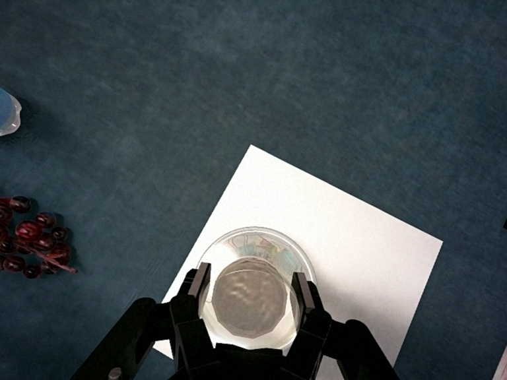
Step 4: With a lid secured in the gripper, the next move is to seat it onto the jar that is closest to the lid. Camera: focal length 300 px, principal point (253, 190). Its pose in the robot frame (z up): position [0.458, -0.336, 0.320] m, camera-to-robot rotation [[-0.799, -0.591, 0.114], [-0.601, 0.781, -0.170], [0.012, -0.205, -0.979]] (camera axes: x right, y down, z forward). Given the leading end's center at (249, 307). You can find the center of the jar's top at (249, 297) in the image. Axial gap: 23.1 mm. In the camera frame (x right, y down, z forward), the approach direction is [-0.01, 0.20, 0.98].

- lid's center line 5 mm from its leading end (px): (249, 312)
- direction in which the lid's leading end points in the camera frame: [0.00, -0.19, 0.98]
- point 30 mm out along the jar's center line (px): (249, 305)
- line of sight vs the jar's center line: 8°
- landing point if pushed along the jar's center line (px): (249, 301)
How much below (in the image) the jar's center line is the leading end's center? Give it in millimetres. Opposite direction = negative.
2.7
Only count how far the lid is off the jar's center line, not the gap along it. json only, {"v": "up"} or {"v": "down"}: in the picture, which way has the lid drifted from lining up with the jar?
{"v": "down"}
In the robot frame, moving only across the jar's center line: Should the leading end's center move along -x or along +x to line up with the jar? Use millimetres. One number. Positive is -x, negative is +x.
-1.6
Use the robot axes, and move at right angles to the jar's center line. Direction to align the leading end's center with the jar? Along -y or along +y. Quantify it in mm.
-y, 2.2 mm
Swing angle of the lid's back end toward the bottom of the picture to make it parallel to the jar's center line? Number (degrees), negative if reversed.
-23
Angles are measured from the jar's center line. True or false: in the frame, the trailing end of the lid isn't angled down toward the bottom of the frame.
False
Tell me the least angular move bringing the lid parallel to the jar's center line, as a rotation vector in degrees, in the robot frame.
[19, 13, 0]
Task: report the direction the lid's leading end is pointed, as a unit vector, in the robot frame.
[0.22, -0.32, -0.92]
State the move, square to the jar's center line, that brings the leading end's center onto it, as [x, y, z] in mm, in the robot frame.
[1.6, -2.2, 0.0]
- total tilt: 23°
